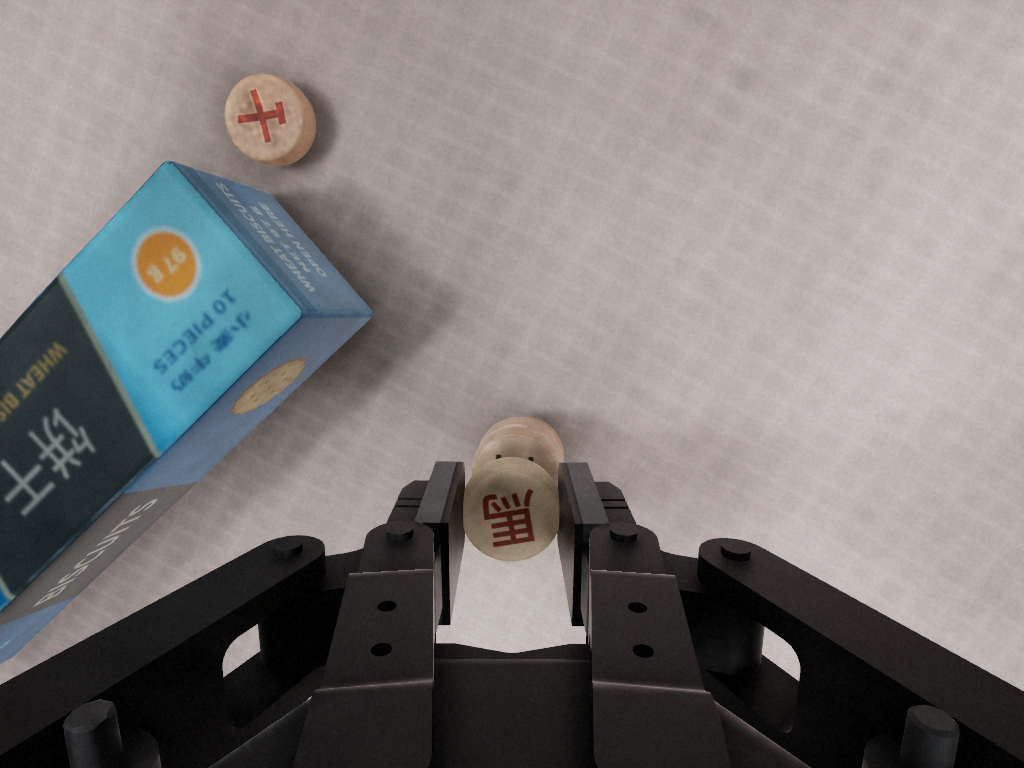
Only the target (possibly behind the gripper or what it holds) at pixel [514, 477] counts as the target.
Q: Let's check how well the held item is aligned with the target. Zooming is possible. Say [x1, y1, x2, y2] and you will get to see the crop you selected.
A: [440, 380, 630, 570]
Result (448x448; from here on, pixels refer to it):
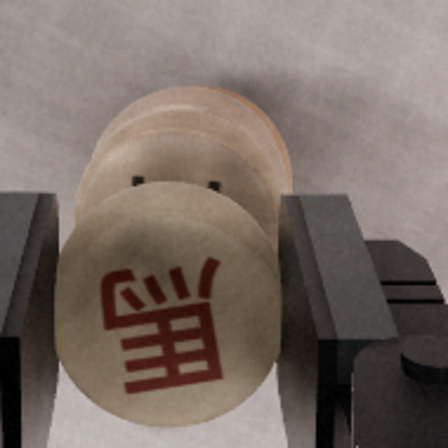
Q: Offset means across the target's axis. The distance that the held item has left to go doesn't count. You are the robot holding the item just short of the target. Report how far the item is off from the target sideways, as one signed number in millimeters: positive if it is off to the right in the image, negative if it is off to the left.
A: +0.9 mm
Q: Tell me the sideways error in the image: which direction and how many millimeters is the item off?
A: Right, 0.9 mm
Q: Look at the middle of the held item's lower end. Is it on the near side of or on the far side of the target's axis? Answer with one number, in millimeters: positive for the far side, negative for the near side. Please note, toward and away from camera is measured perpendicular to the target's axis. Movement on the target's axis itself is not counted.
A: 2.2
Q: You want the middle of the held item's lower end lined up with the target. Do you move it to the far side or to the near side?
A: Near side
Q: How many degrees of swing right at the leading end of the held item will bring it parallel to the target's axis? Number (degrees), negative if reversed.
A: 7
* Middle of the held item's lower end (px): (168, 282)
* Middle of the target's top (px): (175, 229)
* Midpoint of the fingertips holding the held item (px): (168, 306)
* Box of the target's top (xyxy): [73, 130, 279, 328]
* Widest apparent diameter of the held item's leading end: 223 px
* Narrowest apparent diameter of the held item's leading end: 205 px
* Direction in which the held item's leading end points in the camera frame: [0.00, -0.24, 0.97]
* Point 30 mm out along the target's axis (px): (144, 329)
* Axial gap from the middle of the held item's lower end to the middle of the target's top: 11.0 mm
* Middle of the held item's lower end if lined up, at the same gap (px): (165, 262)
